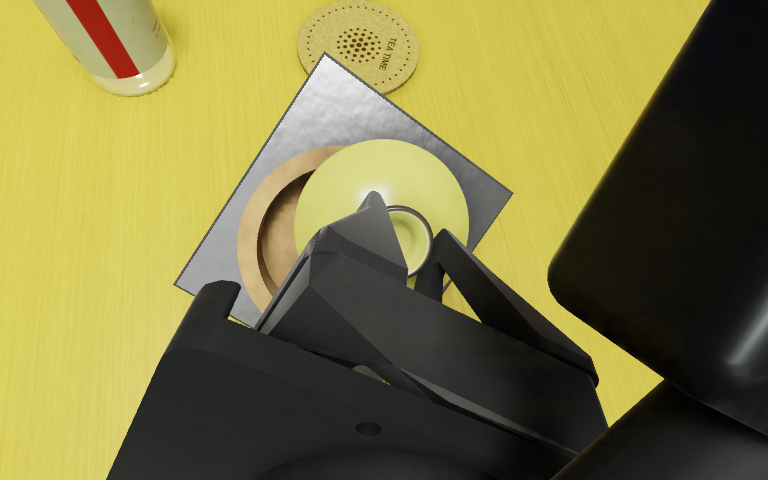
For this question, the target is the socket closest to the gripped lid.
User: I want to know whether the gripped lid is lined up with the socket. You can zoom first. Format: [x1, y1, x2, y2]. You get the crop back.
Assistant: [150, 30, 520, 400]
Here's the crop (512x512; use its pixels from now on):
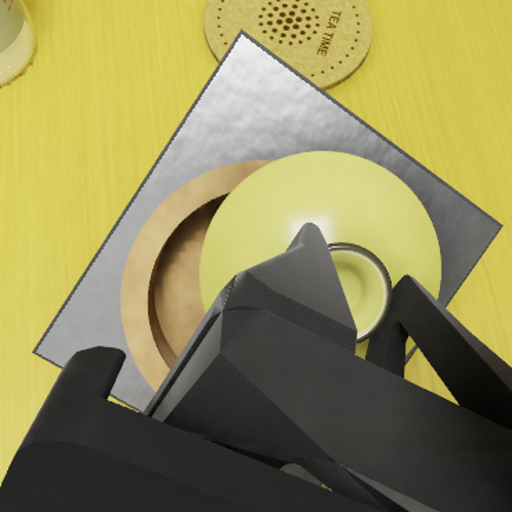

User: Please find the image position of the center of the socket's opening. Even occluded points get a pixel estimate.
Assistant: [267, 305]

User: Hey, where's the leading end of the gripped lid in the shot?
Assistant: [322, 275]

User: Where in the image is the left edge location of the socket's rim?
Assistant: [147, 308]

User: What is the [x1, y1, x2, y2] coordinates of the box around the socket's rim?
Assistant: [147, 187, 380, 415]

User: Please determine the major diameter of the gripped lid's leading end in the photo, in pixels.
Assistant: 243 px

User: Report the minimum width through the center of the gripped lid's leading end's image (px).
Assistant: 236 px

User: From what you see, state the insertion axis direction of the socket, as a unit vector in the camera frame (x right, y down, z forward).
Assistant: [-0.15, -0.19, 0.97]

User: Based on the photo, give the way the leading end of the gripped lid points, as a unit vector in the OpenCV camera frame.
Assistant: [-0.15, -0.19, 0.97]

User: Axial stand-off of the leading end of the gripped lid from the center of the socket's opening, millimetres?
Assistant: Unclear when looking along the axis: roughly 0 to 20 mm. A side view would settle it.

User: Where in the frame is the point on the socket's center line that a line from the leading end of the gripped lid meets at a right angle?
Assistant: [270, 313]

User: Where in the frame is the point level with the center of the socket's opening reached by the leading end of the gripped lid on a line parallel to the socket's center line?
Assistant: [317, 269]

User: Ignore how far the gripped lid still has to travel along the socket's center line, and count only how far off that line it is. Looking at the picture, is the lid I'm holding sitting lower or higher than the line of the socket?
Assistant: higher
